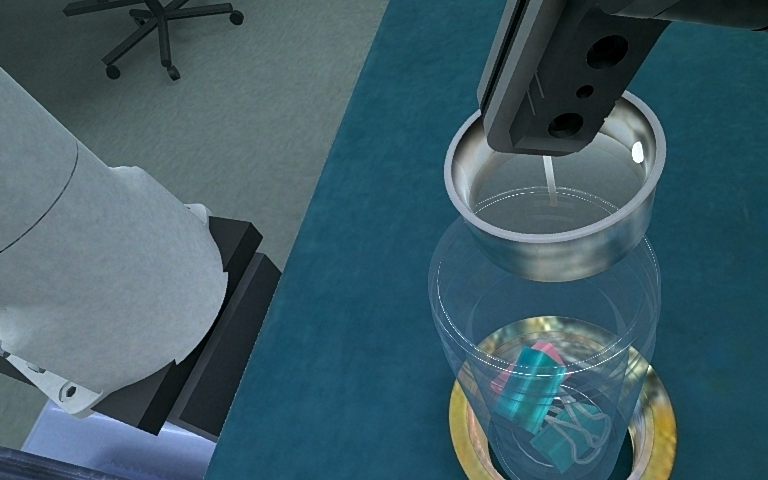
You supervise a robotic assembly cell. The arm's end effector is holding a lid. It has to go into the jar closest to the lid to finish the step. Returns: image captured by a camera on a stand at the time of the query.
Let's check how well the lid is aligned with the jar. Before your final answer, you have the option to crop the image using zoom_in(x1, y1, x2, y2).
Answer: zoom_in(330, 10, 750, 430)
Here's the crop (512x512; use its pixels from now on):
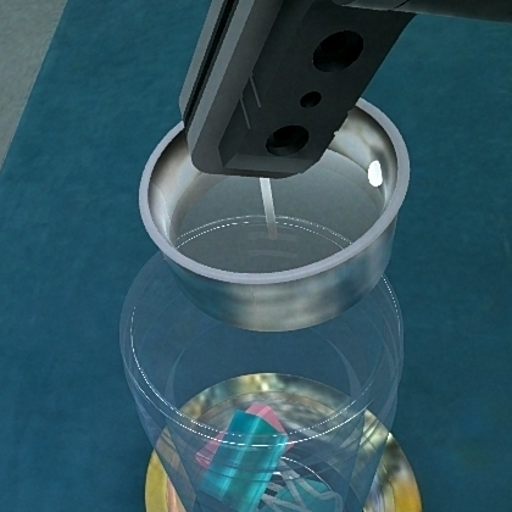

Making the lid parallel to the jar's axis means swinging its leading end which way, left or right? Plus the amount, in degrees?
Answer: Left, 4°

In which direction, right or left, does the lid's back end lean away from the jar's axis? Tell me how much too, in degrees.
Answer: Left, 4°

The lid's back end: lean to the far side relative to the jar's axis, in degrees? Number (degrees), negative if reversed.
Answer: -1

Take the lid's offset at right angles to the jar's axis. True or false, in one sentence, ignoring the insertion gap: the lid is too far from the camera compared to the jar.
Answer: True, it is too far from the camera.

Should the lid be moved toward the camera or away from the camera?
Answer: toward the camera
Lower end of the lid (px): (273, 238)
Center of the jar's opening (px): (251, 317)
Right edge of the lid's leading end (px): (391, 224)
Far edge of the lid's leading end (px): (267, 159)
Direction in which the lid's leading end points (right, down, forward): [0.35, 0.54, 0.77]
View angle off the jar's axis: 30°
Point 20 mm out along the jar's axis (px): (246, 267)
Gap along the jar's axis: 10 mm
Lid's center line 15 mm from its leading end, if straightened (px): (271, 194)
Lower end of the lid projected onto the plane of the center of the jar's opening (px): (274, 263)
